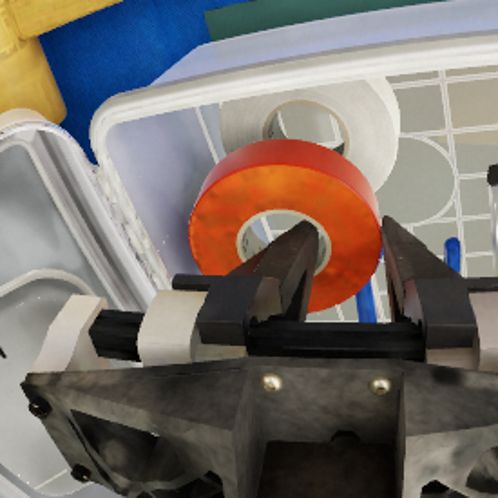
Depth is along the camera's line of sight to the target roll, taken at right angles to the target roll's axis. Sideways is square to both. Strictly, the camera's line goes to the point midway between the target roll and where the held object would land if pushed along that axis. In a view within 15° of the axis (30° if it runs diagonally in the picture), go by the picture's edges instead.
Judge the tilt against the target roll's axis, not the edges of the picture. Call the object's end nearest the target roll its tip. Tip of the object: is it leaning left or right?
Left.
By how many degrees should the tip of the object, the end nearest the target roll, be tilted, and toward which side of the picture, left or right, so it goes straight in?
7.6° to the right
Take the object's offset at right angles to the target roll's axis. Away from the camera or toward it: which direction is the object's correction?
Toward the camera.
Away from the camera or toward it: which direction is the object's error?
Away from the camera.
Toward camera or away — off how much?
26.7 mm away from the camera.
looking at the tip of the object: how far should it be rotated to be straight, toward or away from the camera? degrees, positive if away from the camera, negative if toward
-5.6°
